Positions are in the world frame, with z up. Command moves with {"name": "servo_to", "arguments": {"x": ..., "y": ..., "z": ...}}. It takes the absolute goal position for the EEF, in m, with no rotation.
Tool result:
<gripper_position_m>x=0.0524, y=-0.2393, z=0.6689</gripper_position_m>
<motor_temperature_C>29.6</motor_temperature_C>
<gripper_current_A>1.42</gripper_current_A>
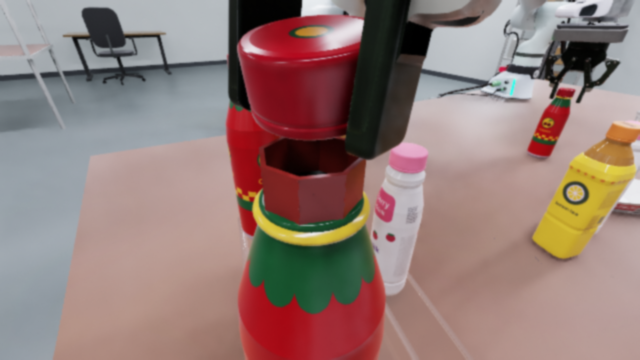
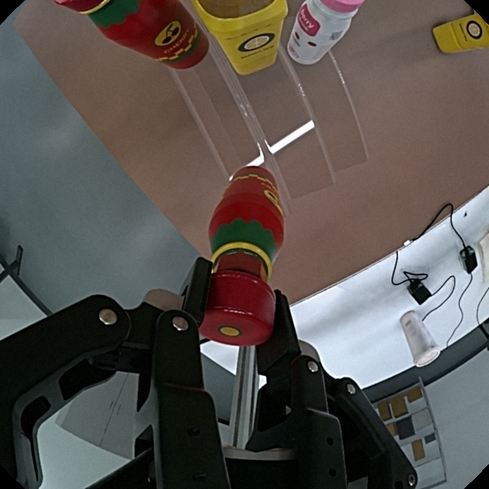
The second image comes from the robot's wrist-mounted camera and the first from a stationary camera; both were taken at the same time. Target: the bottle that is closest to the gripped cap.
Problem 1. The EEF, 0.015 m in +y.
{"name": "servo_to", "arguments": {"x": 0.0524, "y": -0.2243, "z": 0.6689}}
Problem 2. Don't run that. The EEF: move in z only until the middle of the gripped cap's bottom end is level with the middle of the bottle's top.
{"name": "servo_to", "arguments": {"x": 0.0524, "y": -0.2393, "z": 0.6577}}
